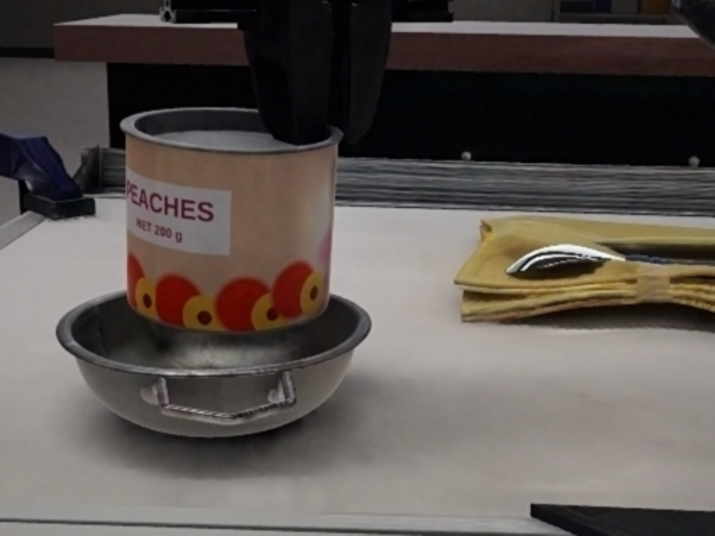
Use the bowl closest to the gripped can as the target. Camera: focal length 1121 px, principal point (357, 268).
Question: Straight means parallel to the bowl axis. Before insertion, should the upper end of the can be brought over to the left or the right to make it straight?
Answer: left
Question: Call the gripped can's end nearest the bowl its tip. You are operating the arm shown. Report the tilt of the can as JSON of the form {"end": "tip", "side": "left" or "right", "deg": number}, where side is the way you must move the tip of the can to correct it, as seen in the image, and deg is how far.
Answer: {"end": "tip", "side": "right", "deg": 2}
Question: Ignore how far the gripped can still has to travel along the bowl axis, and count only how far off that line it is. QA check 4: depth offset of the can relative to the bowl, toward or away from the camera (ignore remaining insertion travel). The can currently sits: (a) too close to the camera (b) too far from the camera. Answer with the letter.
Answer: b
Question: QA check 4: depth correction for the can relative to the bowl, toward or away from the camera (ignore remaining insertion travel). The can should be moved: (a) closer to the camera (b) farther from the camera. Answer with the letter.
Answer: a
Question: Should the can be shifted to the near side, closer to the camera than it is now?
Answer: Yes
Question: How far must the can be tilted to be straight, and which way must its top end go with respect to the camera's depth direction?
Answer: 4 degrees, top end away from the camera
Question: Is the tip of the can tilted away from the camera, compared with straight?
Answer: Yes
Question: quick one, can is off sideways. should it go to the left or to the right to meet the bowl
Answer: to the left
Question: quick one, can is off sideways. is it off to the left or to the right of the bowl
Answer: to the right
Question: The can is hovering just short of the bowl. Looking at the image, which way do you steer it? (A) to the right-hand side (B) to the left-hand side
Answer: B
